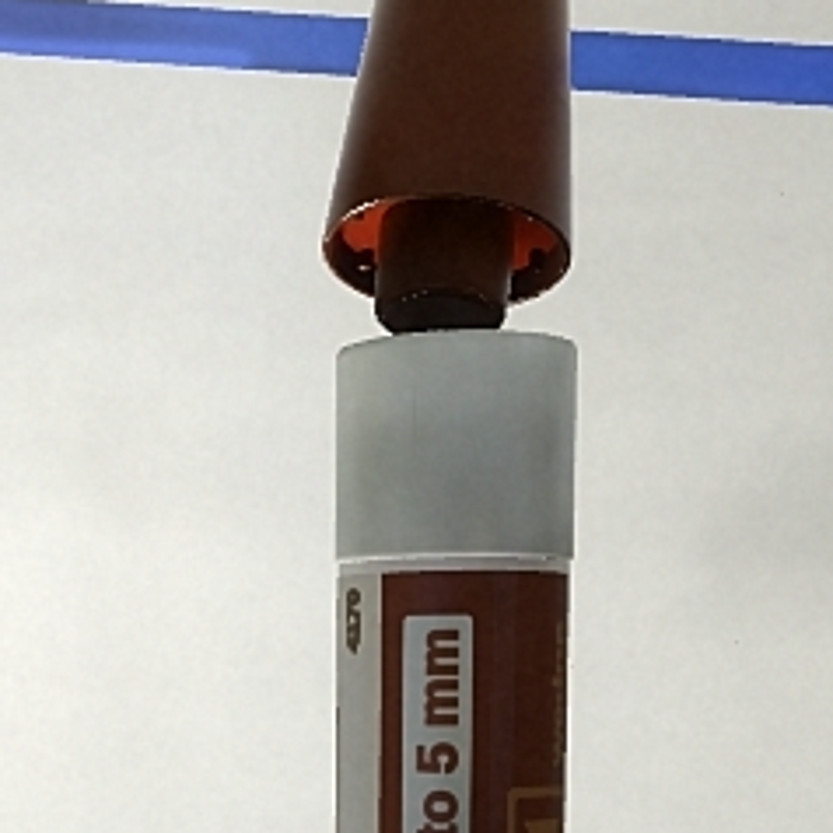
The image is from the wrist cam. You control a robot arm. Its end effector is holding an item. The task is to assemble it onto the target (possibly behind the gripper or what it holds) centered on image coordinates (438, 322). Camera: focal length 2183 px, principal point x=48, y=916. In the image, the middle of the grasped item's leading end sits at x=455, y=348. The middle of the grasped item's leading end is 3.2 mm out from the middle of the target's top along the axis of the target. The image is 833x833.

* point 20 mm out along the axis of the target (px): x=413, y=570
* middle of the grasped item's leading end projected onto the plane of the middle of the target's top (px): x=459, y=308
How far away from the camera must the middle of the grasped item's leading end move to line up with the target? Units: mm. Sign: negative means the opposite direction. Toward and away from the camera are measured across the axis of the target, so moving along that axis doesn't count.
2.5
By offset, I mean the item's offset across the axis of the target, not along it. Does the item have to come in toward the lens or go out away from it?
out
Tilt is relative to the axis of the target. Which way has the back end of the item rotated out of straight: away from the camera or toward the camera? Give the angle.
Away from the camera, 17°
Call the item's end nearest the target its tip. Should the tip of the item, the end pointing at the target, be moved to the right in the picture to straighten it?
Yes
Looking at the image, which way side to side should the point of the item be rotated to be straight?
Right
